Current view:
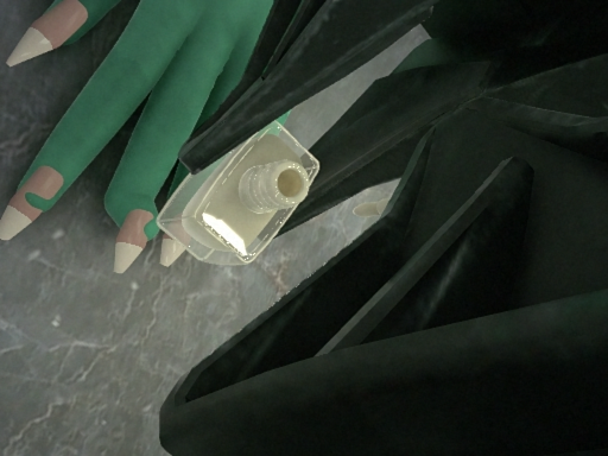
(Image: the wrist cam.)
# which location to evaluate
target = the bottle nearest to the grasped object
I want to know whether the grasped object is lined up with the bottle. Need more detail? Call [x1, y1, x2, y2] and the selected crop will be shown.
[230, 130, 390, 290]
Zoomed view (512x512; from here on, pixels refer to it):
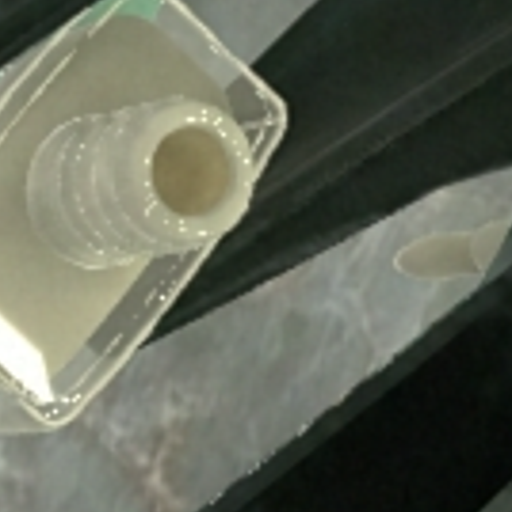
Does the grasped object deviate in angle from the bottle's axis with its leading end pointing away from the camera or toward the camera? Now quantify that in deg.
Away, 4°
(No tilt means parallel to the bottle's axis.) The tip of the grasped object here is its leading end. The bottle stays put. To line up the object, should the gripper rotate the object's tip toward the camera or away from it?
Rotate the tip 4° toward the camera.
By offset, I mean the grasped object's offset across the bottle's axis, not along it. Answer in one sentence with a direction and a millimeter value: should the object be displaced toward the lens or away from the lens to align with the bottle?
It should be displaced 9 mm toward the lens.
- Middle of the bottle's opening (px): [193, 170]
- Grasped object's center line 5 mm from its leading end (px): [448, 255]
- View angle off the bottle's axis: 33°
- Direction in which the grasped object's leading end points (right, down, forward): [-0.48, 0.05, 0.87]
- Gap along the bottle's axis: 12 mm
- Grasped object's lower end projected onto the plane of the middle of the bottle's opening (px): [315, 274]
